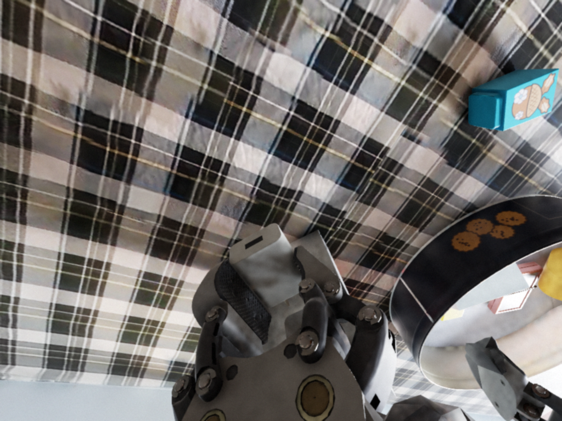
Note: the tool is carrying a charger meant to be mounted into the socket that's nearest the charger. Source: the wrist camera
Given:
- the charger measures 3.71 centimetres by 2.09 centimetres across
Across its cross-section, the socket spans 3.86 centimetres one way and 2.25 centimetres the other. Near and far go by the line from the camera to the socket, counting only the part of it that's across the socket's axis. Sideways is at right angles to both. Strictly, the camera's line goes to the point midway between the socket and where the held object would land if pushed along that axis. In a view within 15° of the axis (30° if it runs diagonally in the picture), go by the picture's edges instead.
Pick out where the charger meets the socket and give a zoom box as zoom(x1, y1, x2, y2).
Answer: zoom(210, 220, 380, 390)
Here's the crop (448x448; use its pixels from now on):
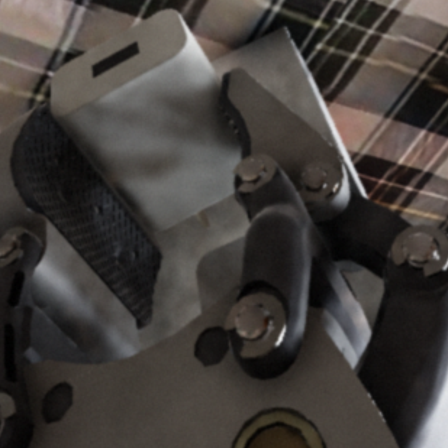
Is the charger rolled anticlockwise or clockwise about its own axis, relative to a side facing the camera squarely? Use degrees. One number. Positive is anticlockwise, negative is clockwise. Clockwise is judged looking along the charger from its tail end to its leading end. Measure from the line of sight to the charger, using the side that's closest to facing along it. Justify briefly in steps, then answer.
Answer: Across its leading end, its midline runs from (204, 223) to (247, 200)
Square to the camera, that would run from (206, 227) to (244, 196)
So it's rolled about 14° clockwise
=> -14
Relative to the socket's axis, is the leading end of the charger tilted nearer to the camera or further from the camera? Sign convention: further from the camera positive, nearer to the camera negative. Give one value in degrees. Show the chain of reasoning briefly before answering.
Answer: If it were straight, the charger would be seen about 43° from end-on
It's seen about 43° from end-on
Its tail end leans 43 - 43 = 0°
=> 0
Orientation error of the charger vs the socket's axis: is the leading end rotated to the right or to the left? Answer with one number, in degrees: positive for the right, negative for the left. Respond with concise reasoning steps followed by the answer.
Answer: Leading end at (225, 212)
50 mm back along its center line: (142, 97)
If it were straight, that would be at (140, 99)
The difference has a component of 3.5 px to the right
At about 4.02 px/mm, that's 3.5 / 4.02 = 0.9 mm
Its tail end leans asin(0.9 / 50) = 1° that way, so its leading end points to the left
=> -1
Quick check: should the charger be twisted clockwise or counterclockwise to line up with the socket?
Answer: clockwise
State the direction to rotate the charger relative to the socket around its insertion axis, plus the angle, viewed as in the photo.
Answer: clockwise, 5°
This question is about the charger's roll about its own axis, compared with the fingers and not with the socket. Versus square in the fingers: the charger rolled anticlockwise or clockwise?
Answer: Anticlockwise
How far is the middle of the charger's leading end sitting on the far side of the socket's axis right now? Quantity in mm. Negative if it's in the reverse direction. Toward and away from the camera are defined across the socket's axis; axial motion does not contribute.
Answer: 19.8
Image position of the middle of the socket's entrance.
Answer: (263, 266)
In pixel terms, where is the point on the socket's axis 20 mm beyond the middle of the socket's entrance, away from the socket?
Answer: (230, 224)
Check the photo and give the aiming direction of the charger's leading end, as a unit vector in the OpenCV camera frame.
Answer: [0.45, 0.76, 0.47]
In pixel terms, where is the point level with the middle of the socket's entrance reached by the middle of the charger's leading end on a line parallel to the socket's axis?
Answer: (230, 218)
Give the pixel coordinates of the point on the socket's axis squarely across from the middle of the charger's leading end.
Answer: (258, 260)
